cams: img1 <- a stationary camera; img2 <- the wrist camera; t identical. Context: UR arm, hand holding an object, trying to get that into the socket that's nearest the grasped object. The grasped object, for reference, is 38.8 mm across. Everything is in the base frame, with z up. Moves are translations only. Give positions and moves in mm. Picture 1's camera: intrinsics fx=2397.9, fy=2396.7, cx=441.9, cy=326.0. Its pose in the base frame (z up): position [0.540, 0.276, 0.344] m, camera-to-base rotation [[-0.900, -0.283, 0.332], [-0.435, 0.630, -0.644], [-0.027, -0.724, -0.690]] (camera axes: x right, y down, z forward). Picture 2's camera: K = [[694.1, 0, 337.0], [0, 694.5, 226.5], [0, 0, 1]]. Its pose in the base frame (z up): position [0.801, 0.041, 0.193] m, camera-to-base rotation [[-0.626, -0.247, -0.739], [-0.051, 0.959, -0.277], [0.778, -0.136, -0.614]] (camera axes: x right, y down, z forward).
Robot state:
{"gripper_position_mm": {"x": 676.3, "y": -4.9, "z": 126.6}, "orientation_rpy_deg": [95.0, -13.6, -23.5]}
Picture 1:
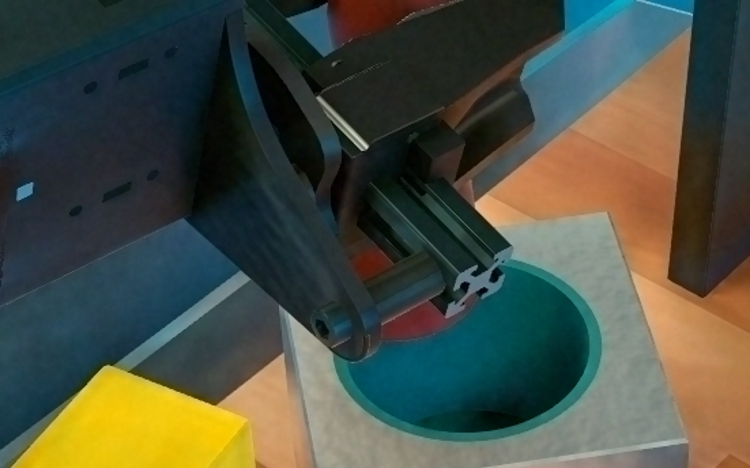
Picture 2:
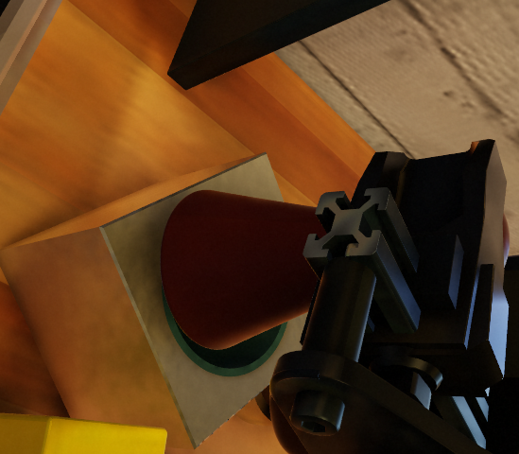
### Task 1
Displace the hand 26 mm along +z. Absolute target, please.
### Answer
{"x": 676.3, "y": -4.9, "z": 152.6}
